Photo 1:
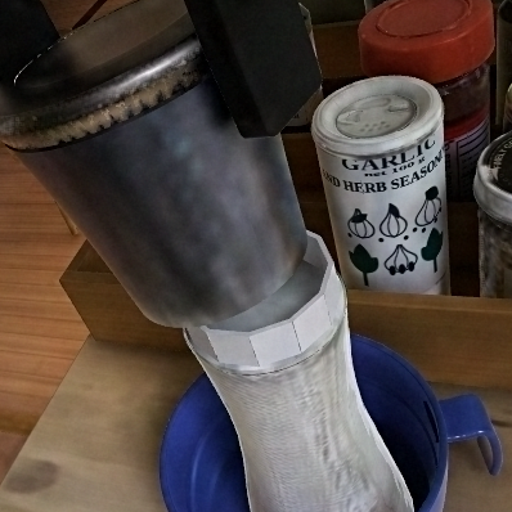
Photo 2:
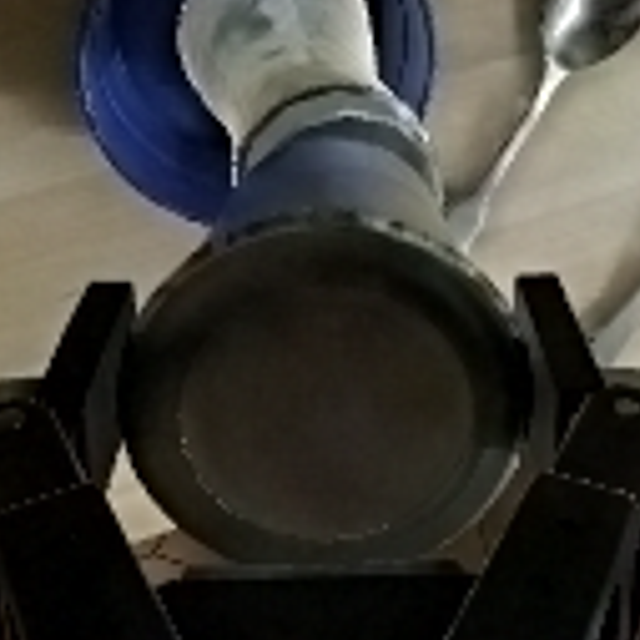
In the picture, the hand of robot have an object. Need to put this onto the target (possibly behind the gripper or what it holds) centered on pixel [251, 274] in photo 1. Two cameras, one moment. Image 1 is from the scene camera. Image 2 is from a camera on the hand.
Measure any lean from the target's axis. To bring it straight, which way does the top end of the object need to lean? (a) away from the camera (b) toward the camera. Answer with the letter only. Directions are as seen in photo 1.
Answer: b

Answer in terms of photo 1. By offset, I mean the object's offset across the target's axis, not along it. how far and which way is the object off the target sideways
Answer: 7.1 mm left

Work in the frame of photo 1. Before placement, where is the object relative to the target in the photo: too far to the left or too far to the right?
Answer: It's too far to the left.

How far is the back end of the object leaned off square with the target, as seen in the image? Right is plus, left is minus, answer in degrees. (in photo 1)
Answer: -5°

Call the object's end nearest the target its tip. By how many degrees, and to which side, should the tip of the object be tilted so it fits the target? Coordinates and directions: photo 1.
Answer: 5° to the left
